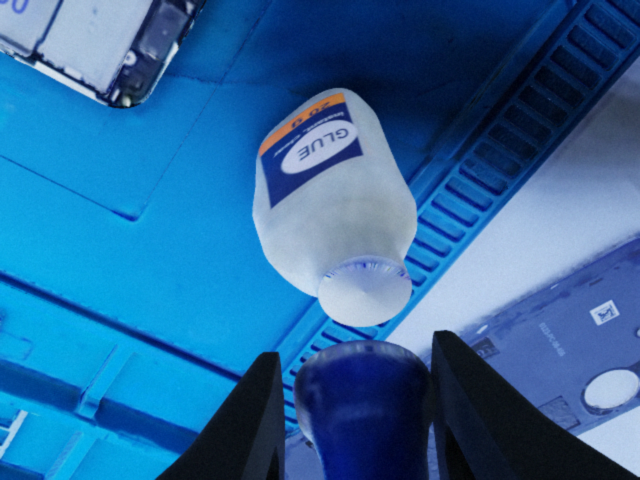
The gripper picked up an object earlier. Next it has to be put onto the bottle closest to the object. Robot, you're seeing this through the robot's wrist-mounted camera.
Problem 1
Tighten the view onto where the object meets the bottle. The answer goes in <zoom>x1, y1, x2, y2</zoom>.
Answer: <zoom>200, 120, 560, 480</zoom>
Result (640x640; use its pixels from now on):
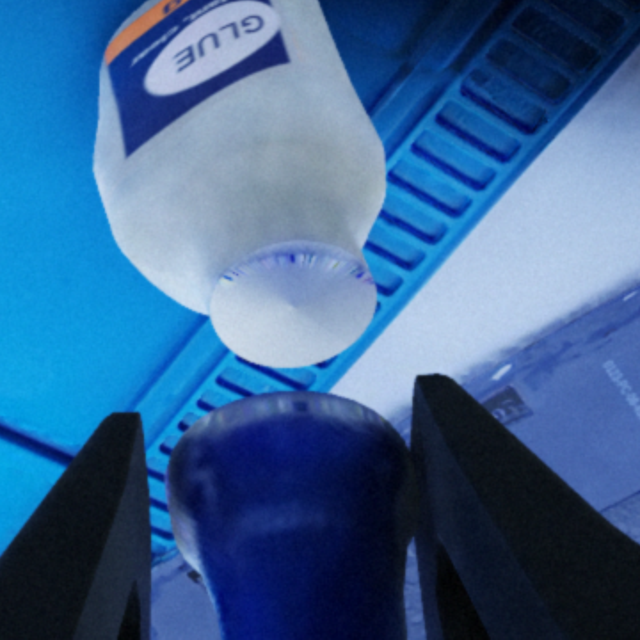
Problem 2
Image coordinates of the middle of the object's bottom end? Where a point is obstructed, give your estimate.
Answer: [287, 473]
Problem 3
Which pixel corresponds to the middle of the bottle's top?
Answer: [293, 307]
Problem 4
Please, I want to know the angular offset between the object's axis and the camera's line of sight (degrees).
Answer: 46
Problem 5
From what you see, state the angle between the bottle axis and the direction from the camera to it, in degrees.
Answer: 37
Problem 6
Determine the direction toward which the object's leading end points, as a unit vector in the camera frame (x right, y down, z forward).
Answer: [-0.06, -0.55, 0.83]
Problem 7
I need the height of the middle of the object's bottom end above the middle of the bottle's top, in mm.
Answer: 21.4
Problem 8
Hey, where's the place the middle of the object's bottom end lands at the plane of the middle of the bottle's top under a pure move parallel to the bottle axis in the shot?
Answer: [260, 332]
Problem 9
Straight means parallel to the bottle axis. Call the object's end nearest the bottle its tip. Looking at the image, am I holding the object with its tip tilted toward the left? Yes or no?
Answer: No
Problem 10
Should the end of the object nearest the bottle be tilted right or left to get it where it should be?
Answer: left
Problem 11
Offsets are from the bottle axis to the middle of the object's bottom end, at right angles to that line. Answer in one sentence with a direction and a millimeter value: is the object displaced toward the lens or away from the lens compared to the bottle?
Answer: It is displaced 2.3 mm away from the lens.
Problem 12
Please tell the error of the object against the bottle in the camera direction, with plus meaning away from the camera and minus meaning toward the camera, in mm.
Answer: +2.3 mm
